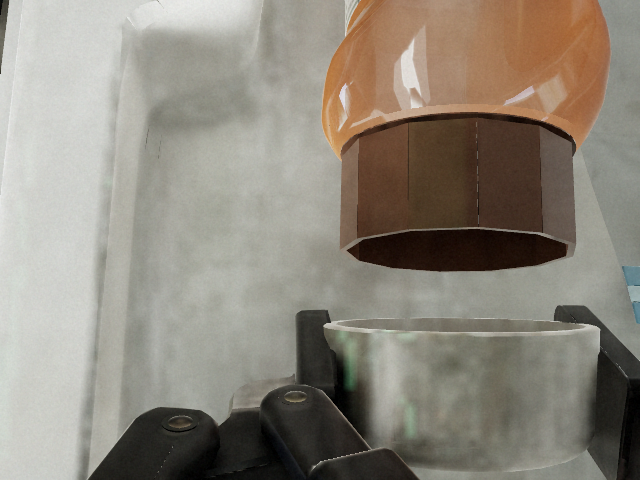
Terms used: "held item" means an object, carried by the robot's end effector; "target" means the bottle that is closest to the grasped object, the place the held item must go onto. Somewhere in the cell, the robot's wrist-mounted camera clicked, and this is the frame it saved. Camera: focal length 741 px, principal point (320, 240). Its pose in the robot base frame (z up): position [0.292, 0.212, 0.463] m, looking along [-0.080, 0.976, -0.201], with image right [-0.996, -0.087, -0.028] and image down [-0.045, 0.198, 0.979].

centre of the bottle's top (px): (455, 254)
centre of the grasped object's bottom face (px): (457, 324)
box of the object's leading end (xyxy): [323, 317, 599, 333]
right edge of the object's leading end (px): (598, 325)
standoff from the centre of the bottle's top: 14 mm
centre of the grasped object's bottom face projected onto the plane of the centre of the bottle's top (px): (456, 254)
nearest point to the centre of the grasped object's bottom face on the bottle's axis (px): (455, 323)
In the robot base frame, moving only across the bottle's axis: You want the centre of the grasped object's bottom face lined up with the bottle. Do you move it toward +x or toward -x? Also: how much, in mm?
0 mm
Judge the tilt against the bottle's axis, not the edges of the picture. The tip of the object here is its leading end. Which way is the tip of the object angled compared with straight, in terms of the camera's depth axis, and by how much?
Toward the camera, 8.5°
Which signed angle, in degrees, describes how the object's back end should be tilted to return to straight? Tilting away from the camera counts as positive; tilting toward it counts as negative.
-8.5°
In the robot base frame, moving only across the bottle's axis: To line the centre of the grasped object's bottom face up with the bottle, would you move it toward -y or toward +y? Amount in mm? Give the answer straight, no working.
0 mm
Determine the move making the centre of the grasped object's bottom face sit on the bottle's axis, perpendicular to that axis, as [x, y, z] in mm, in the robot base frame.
[0.3, -0.1, 0.0]
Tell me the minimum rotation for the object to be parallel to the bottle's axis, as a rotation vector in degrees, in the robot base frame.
[8, 2, 0]
